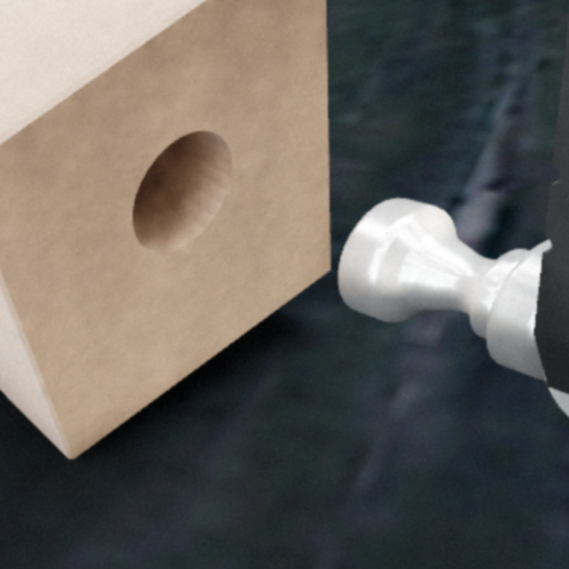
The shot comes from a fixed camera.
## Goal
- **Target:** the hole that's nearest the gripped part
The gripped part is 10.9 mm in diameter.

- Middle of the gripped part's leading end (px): (378, 255)
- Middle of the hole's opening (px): (182, 194)
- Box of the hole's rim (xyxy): [132, 131, 231, 252]
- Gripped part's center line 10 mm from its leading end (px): (466, 282)
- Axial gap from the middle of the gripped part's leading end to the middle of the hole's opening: 21.4 mm
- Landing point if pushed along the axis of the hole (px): (230, 170)
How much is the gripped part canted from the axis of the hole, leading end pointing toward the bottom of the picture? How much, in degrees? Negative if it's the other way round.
9
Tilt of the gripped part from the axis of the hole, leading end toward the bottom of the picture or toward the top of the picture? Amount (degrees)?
Down, 9°
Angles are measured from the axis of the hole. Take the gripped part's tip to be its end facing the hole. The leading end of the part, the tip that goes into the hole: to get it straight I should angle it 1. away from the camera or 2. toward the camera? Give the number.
2
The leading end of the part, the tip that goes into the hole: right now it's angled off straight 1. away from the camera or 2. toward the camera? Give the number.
1
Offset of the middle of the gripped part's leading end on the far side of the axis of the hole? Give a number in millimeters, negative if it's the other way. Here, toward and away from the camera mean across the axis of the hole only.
4.9
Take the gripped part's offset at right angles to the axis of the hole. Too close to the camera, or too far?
Too far.
